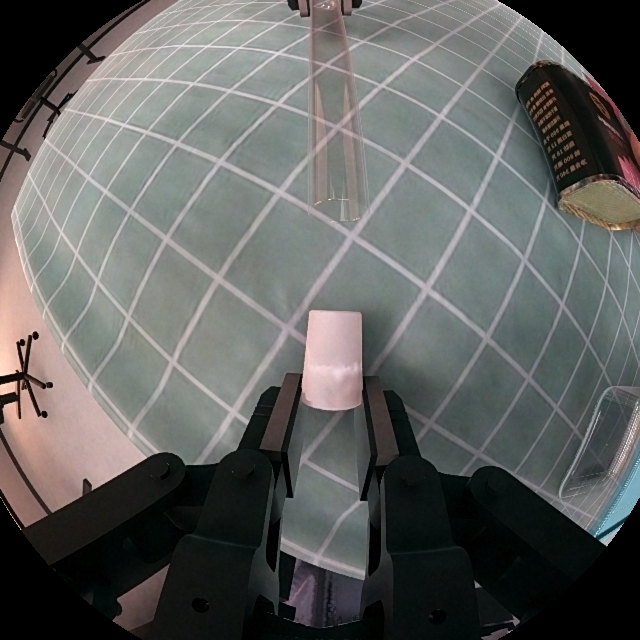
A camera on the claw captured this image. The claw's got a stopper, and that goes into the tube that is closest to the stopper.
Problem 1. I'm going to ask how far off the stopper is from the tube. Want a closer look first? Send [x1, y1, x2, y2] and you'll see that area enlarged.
[170, 140, 470, 440]
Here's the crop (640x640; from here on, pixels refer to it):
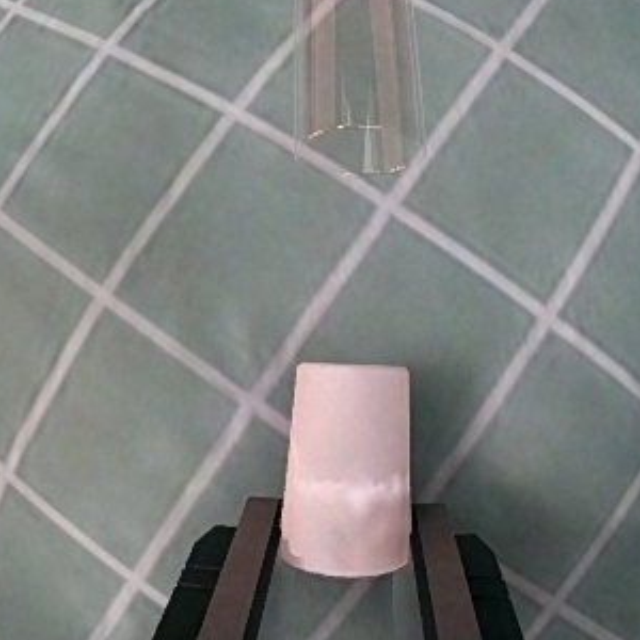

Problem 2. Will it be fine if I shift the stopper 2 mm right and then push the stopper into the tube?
No. Swing the stopper's tail end 3° right, pivoting on its leading end. Then make that move, and push it straight in.

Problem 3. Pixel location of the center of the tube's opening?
[360, 155]

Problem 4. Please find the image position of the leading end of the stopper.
[353, 365]

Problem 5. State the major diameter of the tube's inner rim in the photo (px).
121 px

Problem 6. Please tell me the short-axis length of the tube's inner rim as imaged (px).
45 px

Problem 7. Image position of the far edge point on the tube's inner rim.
[360, 176]

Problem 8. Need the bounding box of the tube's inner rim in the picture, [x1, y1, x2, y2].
[300, 130, 420, 176]

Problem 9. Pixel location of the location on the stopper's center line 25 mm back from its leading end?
[345, 535]

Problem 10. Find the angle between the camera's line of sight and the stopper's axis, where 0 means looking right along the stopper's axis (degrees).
89°

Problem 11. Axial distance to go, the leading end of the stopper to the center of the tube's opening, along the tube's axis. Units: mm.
31 mm

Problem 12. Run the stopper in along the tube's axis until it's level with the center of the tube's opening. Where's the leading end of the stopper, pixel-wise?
[348, 157]

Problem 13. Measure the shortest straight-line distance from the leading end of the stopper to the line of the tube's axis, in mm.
2 mm
